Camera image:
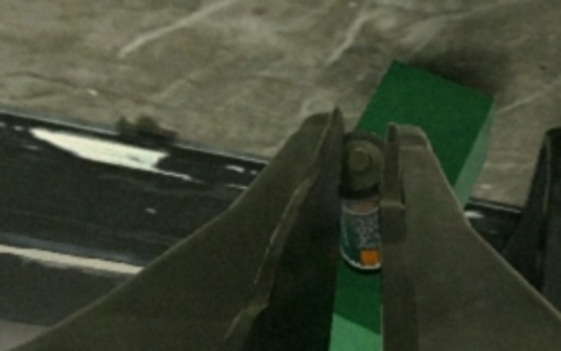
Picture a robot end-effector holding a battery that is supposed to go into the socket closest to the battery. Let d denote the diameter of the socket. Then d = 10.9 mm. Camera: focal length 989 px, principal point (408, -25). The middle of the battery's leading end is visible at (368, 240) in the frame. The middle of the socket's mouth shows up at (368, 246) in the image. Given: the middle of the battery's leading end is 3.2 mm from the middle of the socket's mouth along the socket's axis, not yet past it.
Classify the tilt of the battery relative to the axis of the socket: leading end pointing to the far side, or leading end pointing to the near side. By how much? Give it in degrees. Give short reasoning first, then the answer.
If it were straight, the battery would be seen about 25° from end-on
It's seen about 14° from end-on
Its tail end leans 25 - 14 = 11° to the near side, so its leading end points to the far side
Answer: 11 deg to the far side
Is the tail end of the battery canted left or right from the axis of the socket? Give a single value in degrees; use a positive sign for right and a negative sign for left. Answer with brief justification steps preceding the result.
Leading end at (368, 240)
30 mm back along its center line: (362, 190)
If it were straight, that would be at (366, 155)
The difference has a component of 5.1 px left
At about 6.57 px/mm, that's 5.1 / 6.57 = 0.8 mm
Its tail end leans asin(0.8 / 30) = 2° that way, so its leading end points right
Answer: -2
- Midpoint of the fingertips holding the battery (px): (359, 102)
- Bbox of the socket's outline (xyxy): [338, 218, 399, 275]
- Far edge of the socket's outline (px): (368, 218)
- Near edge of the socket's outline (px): (369, 275)
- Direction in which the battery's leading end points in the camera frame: [0.00, 0.49, 0.87]
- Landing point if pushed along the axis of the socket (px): (369, 248)
